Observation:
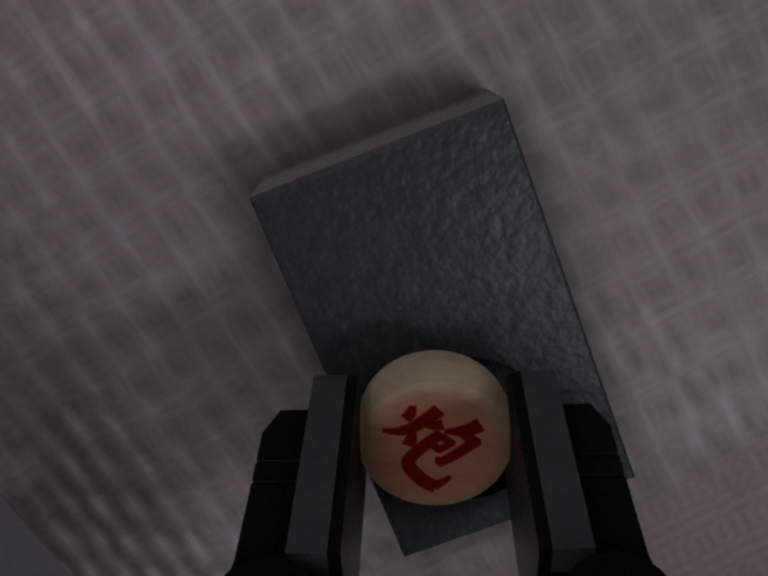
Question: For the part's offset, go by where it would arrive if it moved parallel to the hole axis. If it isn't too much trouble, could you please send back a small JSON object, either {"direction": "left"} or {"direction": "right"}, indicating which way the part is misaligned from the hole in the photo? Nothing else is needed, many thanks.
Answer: {"direction": "left"}
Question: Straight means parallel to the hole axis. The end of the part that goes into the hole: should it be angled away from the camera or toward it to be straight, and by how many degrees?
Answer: Away from the camera, 12°
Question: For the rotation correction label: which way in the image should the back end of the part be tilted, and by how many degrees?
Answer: Right, 4°
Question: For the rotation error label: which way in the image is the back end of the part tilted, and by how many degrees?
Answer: Left, 4°
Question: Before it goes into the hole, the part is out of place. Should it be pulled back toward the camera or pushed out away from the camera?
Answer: Pushed out
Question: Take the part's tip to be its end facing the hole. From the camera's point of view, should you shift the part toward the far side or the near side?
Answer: The far side
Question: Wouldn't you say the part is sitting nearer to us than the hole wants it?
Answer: Yes
